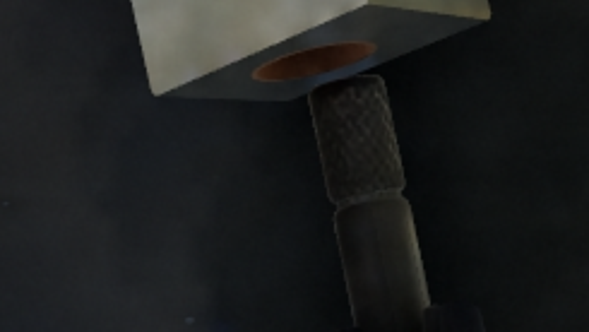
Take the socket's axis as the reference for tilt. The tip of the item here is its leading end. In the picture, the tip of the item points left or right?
right

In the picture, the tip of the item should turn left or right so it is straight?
left

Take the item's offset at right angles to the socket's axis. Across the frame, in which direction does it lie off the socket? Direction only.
right

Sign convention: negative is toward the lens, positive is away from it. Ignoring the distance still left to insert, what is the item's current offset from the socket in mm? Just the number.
8.3

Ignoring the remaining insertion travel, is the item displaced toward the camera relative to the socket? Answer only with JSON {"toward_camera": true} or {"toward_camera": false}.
{"toward_camera": false}

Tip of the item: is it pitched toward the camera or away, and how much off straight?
Toward, 4°

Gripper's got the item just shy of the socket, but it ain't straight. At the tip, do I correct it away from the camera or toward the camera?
Away
